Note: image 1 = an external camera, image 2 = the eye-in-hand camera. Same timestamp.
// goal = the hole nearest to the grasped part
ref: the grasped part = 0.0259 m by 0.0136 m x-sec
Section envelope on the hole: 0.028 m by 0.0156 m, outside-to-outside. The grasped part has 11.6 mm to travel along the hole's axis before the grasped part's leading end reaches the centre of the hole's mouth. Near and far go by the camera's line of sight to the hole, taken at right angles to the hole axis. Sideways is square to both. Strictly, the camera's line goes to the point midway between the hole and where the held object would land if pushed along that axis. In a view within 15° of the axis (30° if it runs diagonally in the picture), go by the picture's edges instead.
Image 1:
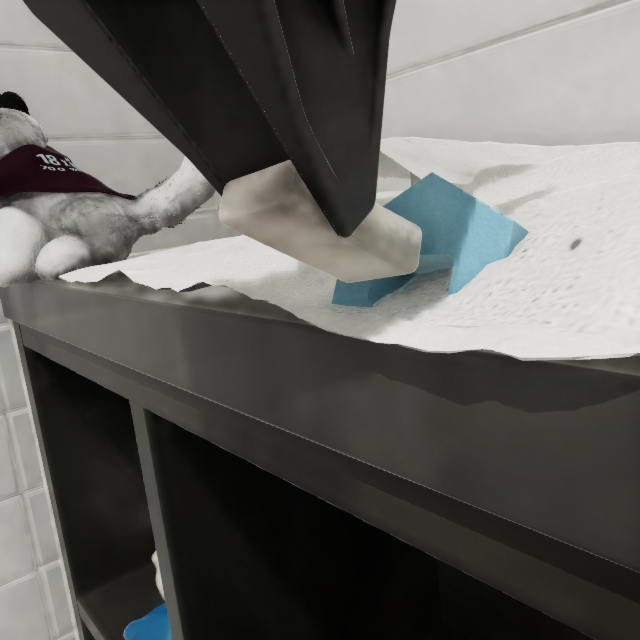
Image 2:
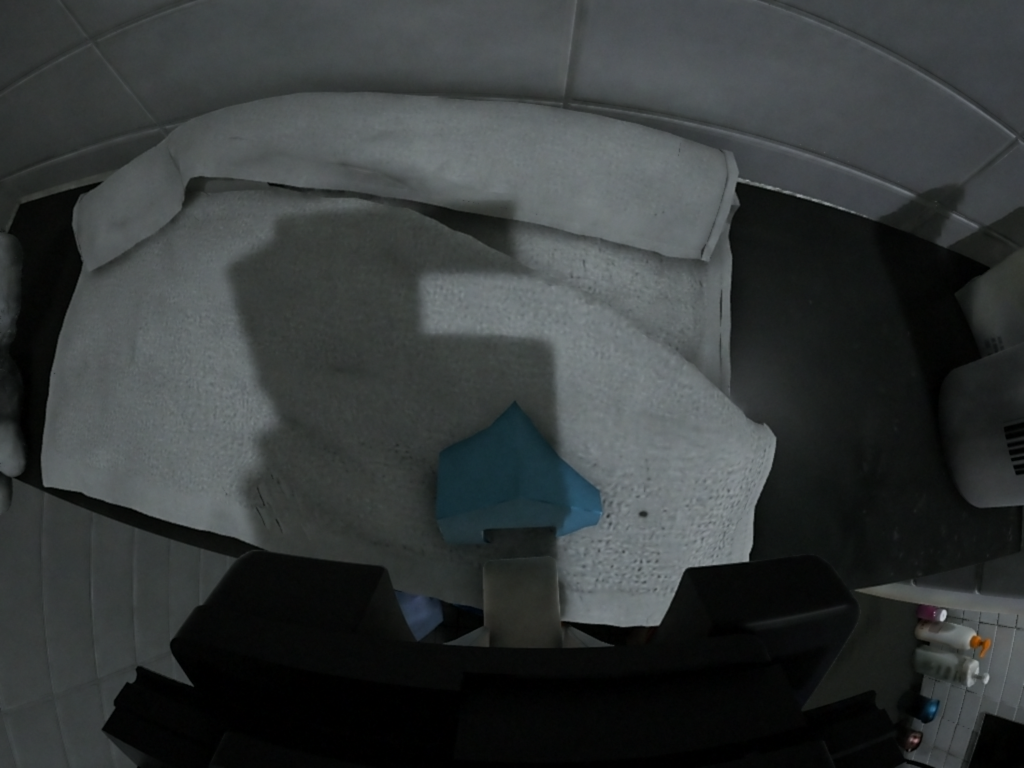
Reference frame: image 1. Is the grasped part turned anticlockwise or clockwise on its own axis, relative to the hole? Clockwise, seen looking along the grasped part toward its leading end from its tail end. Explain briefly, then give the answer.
Across its leading end, its midline runs from (383,279) to (388,235)
Matched to the hole, that would run from (381,279) to (390,235)
So it's rolled about 7° anticlockwise
=> Anticlockwise

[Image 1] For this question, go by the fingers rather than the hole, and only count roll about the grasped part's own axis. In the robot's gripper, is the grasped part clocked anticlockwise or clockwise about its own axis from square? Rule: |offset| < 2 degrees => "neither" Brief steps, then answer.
Across its leading end, its midline runs from (383,279) to (388,235)
Square in the fingers, that would run from (381,279) to (390,235)
So it's rolled about 7° anticlockwise
=> Anticlockwise

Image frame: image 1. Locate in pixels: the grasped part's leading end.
(386,257)

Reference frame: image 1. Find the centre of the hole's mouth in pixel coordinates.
(408,281)

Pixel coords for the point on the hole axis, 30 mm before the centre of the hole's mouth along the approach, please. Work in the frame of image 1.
(338,246)

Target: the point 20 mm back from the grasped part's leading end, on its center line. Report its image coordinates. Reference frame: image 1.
(337,232)

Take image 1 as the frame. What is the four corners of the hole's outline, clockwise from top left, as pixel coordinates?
(376,255), (455,254), (444,310), (365,305)

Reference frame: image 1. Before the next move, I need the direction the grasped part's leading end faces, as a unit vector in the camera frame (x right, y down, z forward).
[0.68, 0.24, 0.69]

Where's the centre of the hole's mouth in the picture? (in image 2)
(519,535)

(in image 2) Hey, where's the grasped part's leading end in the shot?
(520,561)

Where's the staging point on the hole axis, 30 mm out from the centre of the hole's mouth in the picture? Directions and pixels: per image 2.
(522,612)

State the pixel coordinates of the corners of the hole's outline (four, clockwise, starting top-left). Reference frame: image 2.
(480,528), (558,525), (555,540), (483,543)

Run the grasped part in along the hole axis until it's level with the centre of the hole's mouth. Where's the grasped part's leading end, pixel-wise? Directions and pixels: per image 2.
(519,532)

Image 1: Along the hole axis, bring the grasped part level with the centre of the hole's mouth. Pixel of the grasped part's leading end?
(410,270)
